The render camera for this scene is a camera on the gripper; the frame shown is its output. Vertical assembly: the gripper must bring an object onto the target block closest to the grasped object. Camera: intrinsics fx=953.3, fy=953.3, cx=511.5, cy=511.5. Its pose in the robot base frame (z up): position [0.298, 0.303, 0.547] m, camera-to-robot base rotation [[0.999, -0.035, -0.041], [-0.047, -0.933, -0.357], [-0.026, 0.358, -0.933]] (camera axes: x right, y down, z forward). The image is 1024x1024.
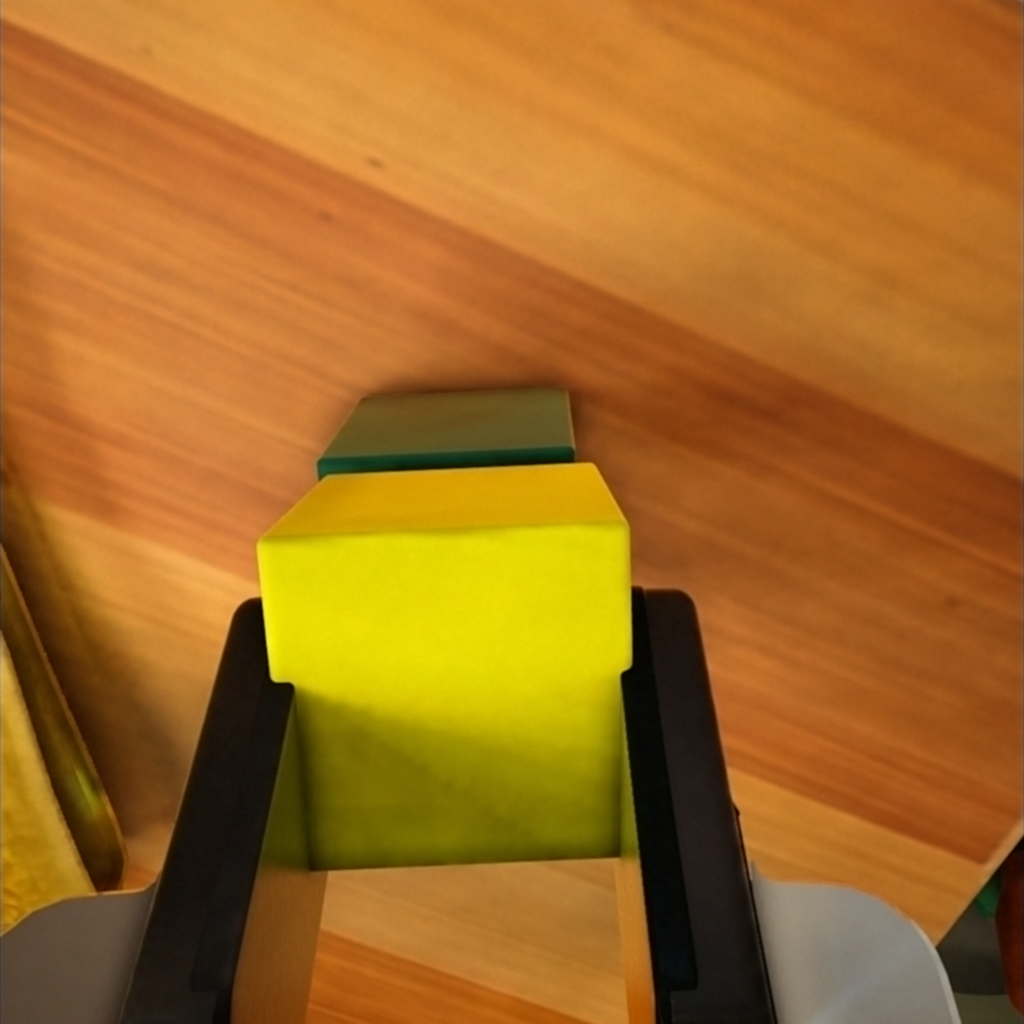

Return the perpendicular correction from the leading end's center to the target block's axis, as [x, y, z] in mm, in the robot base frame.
[-1.9, 0.2, 0.0]
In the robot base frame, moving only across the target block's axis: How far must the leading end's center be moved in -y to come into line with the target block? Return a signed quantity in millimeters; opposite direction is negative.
-0.2
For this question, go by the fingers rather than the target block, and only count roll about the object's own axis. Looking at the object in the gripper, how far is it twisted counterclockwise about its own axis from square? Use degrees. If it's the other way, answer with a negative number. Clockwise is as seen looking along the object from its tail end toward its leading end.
1
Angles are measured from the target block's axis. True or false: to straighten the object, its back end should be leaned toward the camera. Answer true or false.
false
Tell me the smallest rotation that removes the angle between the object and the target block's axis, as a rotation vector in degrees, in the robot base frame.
[9, -2, 0]
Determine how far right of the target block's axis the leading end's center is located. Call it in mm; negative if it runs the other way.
1.9
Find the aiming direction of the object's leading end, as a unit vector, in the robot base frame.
[-0.04, -0.15, -0.99]
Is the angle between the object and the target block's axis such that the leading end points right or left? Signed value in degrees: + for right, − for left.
0
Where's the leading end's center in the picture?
(467, 598)
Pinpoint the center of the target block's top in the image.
(454, 573)
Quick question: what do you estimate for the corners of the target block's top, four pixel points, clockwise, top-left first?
(312, 459), (576, 447), (584, 679), (343, 687)
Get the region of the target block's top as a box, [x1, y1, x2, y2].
[312, 447, 584, 687]
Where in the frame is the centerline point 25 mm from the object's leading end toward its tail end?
(455, 686)
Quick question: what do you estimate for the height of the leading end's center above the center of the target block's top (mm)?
6.0 mm
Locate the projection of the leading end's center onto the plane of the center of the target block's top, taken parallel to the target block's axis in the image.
(470, 575)
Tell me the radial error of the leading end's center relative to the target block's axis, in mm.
2.0 mm
